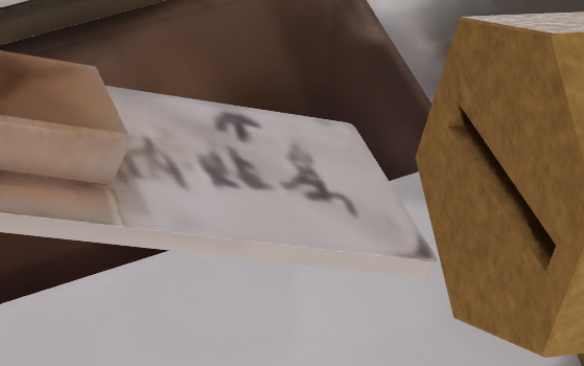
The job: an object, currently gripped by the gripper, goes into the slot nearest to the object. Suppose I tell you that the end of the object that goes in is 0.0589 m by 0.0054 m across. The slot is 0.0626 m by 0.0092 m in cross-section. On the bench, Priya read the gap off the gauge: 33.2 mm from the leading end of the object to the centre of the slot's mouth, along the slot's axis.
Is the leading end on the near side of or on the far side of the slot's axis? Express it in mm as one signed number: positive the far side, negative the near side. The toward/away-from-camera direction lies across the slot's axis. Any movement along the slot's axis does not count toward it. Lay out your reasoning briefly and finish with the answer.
Leading end at (391, 198), slot at (499, 183)
Gap along the axis ≈ 33.2 mm
Pushed straight in, it lands at (501, 190)
Its miss has a component of 0.9 px to the near side
Scale that way ≈ 1.86 px/mm
Offset = 0.9 / 1.86 = 0.5 mm
Final answer: -0.5
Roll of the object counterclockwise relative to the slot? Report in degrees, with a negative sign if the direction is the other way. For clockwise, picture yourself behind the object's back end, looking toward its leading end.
1
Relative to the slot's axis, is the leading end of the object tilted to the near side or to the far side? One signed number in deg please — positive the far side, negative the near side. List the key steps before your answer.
If it were straight, the object would be seen about 63° from end-on
It's seen about 56° from end-on
Its back end leans 63 - 56 = 7° to the near side, so its leading end points to the far side
Final answer: 7
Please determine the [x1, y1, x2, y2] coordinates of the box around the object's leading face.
[346, 124, 439, 278]
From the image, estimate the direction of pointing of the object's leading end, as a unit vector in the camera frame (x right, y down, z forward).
[0.83, 0.11, 0.54]
